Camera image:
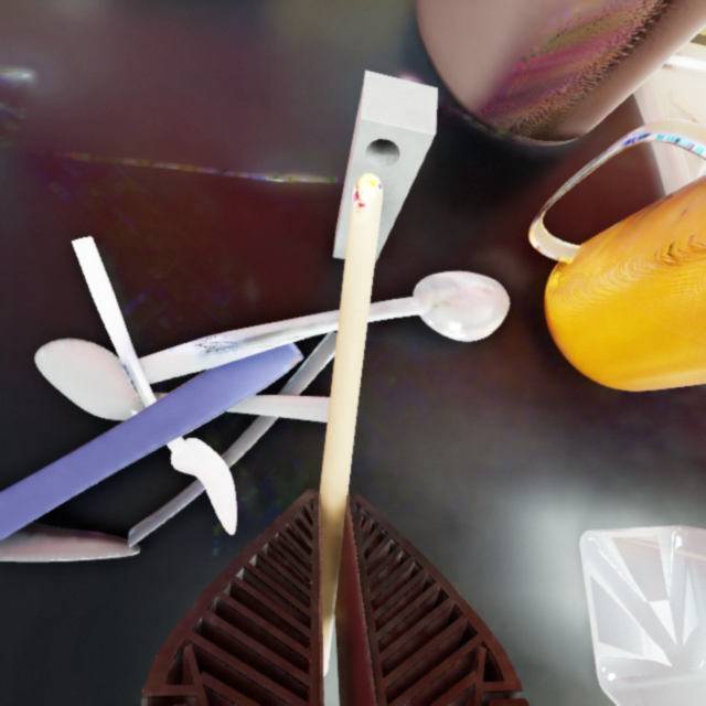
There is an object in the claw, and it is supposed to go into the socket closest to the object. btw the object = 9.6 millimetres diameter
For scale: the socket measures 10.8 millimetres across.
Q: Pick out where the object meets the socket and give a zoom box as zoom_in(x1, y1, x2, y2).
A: zoom_in(240, 100, 460, 320)
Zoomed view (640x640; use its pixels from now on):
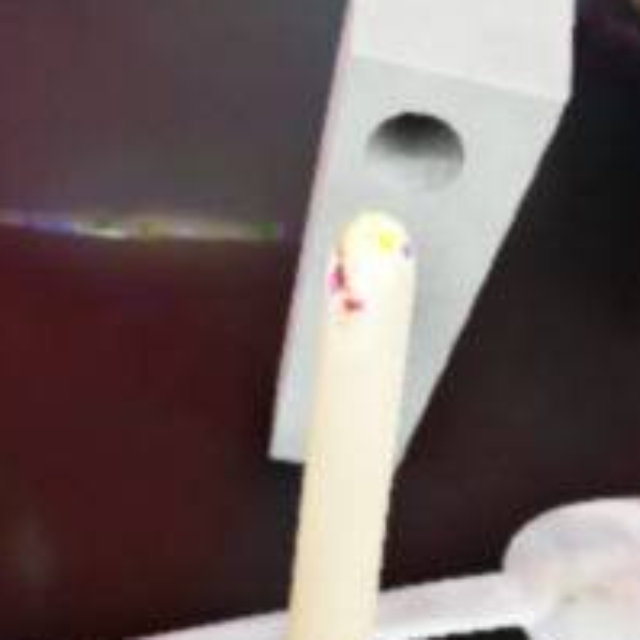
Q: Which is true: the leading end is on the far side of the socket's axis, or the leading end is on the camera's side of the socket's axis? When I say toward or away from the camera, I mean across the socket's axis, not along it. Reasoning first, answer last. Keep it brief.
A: Leading end at [376, 224], socket at [414, 156]
Gap along the axis ≈ 5.5 mm
Pushed straight in, it lands at [380, 182]
Its miss has a component of 29.3 px away from the camera
Scale that way ≈ 7.48 px/mm
Offset = 29.3 / 7.48 = 3.9 mm
Final answer: far side
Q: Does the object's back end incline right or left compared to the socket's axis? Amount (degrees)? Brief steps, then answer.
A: Leading end at [376, 224]
30 mm back along its center line: [347, 478]
If it were straight, that would be at [351, 470]
The difference has a component of 4.0 px left
At about 9.66 px/mm, that's 4.0 / 9.66 = 0.4 mm
Its back end leans asin(0.4 / 30) = 1° that way, so its leading end points right
Final answer: 1 degree left
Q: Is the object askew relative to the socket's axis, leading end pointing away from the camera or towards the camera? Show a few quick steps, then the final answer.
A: Leading end at [376, 224]
30 mm back along its center line: [347, 478]
If it were straight, that would be at [351, 470]
The difference has a component of 8.6 px away from the camera
At about 4.84 px/mm, that's 8.6 / 4.84 = 1.8 mm
Its back end leans asin(1.8 / 30) = 3° that way, so its leading end points towards the camera
Final answer: towards
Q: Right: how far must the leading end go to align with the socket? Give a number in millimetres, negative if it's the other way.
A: 3.4
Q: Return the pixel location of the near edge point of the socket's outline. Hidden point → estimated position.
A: [419, 112]
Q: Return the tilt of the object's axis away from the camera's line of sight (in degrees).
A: 52
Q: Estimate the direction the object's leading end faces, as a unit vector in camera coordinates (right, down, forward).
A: [0.11, -0.98, 0.17]
